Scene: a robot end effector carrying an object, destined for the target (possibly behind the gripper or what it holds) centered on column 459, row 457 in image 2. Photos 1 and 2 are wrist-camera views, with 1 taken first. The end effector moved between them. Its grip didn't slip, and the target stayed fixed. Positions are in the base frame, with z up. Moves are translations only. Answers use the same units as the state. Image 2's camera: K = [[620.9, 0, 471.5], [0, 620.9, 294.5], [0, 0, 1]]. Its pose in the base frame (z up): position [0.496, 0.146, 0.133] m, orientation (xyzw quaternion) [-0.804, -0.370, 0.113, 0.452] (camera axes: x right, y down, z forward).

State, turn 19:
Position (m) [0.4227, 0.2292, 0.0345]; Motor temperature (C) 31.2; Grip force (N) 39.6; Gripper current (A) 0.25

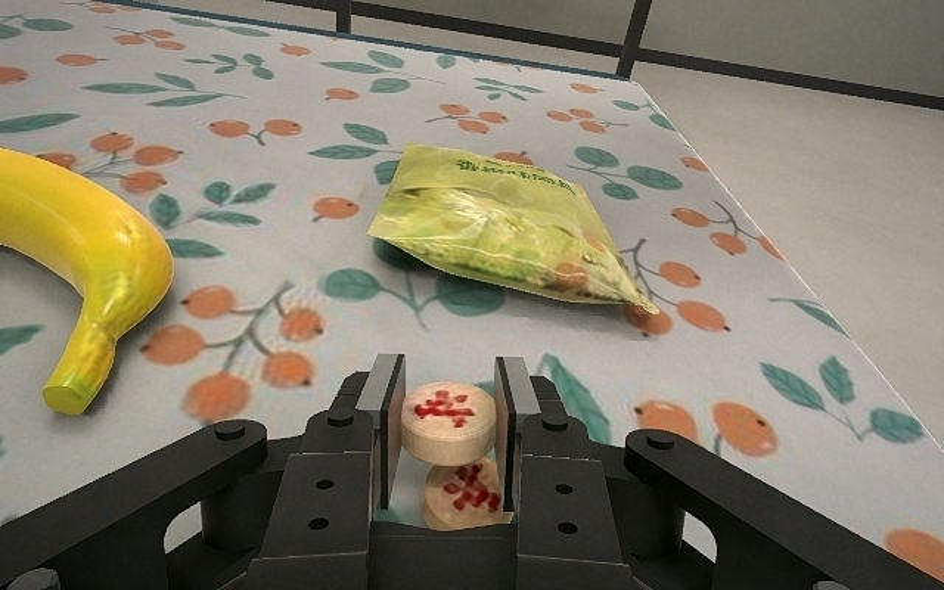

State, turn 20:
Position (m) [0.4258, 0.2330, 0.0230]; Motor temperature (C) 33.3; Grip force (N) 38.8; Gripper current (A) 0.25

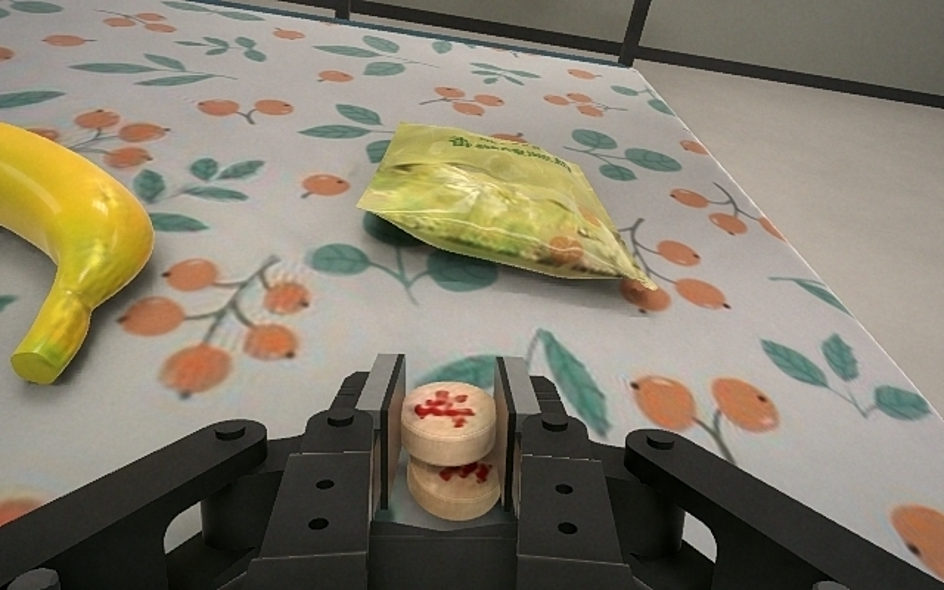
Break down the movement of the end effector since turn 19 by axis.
[0.0031, 0.0038, -0.0115]
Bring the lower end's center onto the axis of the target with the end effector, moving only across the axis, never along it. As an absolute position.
[0.4308, 0.2325, 0.0230]
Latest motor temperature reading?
33.3 C
